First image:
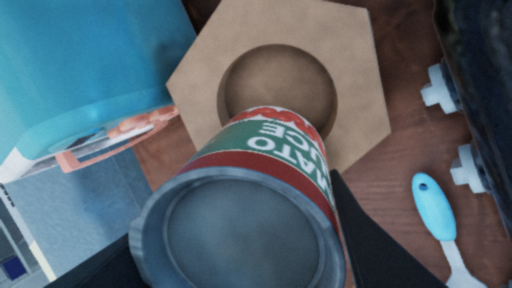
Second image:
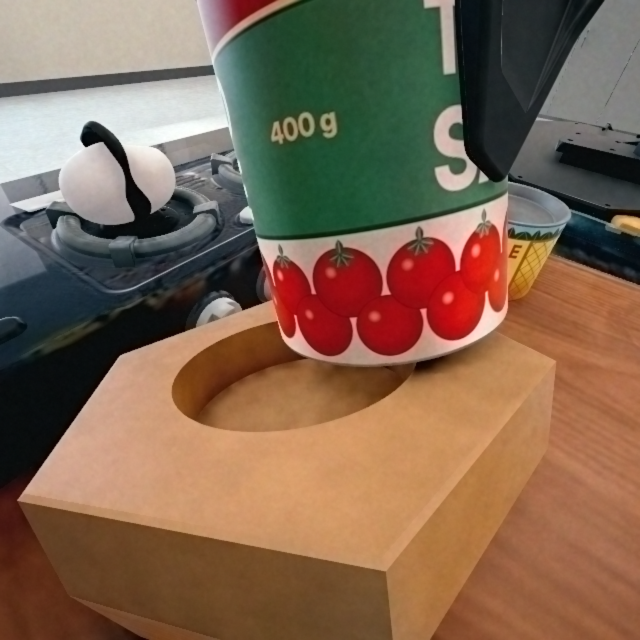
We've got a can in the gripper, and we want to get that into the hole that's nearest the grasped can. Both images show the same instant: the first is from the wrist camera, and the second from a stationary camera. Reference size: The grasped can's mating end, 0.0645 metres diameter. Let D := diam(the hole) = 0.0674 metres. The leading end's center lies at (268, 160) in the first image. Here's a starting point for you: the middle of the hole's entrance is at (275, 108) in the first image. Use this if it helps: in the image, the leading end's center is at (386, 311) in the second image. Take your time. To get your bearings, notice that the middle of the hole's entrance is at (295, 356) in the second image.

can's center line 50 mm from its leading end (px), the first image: (253, 208)
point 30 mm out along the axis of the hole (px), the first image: (268, 126)
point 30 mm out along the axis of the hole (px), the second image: (277, 251)
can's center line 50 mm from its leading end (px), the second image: (363, 127)
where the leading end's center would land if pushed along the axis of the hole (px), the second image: (388, 331)
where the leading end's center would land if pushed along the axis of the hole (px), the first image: (270, 155)

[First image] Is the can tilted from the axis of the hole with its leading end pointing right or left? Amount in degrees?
right, 2°

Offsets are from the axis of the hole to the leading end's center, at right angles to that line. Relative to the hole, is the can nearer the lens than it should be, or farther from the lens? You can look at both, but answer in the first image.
Farther

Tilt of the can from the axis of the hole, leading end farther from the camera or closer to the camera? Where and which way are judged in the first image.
farther

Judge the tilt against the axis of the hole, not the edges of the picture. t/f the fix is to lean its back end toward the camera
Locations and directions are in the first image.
false
